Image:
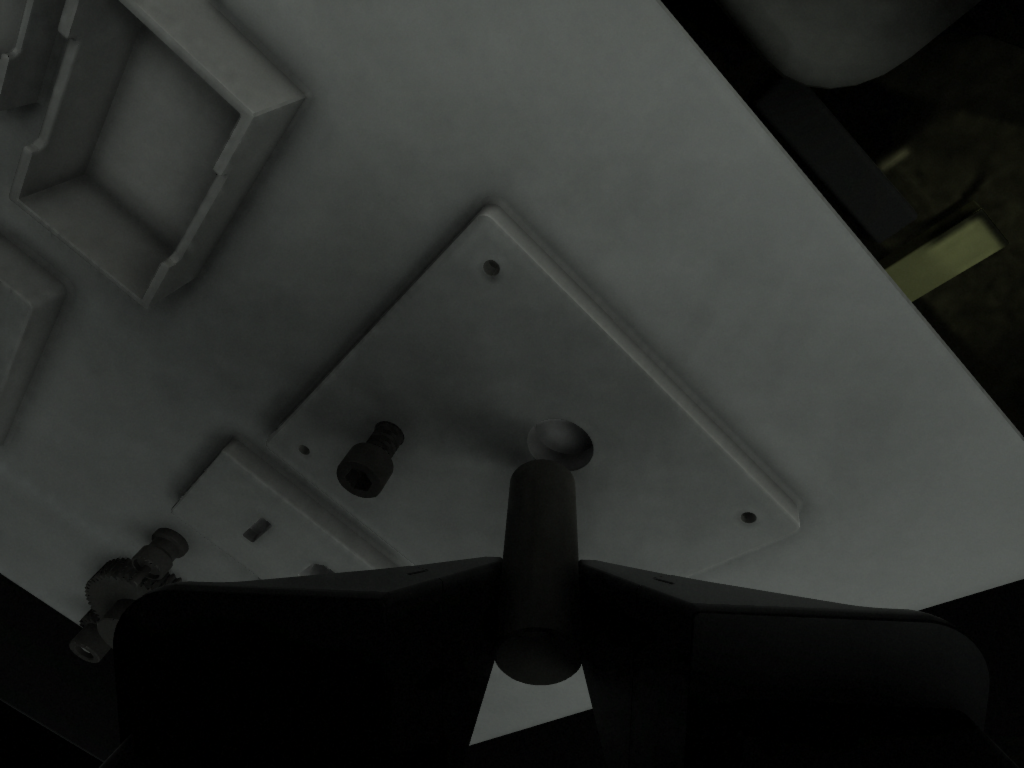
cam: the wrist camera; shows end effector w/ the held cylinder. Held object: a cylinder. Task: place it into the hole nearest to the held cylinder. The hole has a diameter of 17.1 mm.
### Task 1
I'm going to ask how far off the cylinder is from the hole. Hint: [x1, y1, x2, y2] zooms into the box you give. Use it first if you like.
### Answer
[290, 340, 700, 750]
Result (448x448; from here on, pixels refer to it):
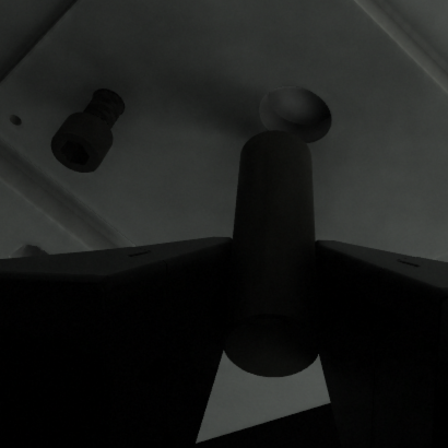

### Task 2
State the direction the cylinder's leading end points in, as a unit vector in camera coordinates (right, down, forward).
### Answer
[0.06, -0.51, 0.86]

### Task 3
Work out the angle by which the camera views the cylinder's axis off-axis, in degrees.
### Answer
39

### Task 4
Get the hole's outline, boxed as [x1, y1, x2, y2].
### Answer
[259, 86, 330, 143]

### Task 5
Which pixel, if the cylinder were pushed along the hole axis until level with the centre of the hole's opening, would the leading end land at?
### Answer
(287, 123)

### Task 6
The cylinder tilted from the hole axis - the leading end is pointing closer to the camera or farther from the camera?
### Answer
Farther

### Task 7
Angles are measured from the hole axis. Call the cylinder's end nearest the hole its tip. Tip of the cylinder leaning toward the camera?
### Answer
No

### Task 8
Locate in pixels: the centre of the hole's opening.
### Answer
(294, 116)

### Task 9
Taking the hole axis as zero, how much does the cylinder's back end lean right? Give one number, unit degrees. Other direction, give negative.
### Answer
+11

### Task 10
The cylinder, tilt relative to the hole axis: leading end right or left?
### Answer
Left

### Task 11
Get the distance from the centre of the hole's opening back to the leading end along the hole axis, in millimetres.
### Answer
12.1

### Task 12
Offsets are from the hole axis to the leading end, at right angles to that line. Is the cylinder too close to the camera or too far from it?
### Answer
Too far

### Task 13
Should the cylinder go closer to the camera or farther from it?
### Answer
Closer

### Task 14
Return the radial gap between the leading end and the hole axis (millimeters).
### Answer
3.2
